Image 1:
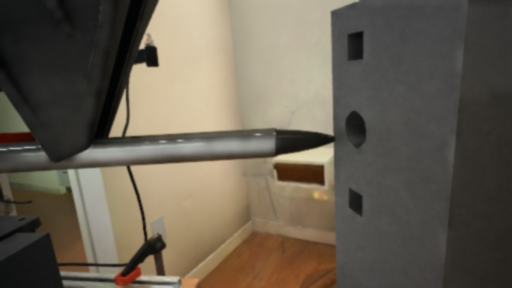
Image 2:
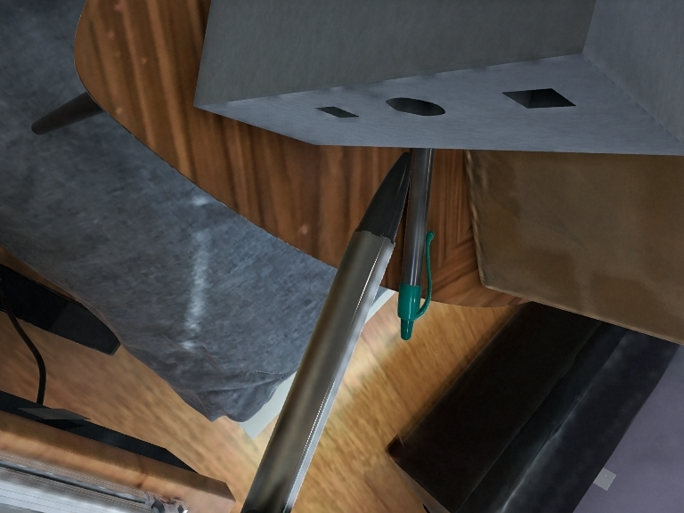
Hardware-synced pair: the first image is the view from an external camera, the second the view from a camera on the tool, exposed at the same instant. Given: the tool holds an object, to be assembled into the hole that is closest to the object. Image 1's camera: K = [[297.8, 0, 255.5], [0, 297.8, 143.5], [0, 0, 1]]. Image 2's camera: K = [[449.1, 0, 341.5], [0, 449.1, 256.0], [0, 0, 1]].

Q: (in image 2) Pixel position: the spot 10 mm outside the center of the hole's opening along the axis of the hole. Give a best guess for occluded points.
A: (404, 157)
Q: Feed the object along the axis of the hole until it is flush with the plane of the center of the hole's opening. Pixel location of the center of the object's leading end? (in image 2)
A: (417, 110)
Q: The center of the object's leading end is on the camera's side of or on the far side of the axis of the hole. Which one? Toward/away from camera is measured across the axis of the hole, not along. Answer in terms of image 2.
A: Far side
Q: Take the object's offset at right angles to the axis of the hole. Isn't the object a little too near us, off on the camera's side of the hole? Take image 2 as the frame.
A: No
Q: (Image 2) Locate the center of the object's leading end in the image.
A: (407, 153)
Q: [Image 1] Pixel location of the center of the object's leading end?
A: (334, 138)
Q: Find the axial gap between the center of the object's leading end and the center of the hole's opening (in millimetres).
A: 8.7 mm
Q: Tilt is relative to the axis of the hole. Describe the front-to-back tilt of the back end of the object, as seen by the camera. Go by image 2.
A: Leaning toward the camera
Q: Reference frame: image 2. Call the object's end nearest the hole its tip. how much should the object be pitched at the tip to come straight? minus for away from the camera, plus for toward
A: +12.2°
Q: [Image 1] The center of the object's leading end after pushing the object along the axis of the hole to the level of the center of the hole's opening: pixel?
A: (358, 134)
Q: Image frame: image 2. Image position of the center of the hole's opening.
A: (415, 107)
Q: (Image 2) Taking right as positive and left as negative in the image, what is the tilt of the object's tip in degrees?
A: 8.6°
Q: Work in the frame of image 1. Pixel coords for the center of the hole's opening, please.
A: (355, 129)
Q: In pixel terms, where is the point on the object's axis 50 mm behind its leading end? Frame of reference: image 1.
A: (175, 147)
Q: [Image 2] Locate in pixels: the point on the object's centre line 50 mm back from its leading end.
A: (316, 385)
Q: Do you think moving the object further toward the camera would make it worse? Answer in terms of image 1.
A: Yes
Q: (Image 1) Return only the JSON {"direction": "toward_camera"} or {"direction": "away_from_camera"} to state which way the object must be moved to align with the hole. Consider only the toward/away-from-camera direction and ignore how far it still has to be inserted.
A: {"direction": "away_from_camera"}
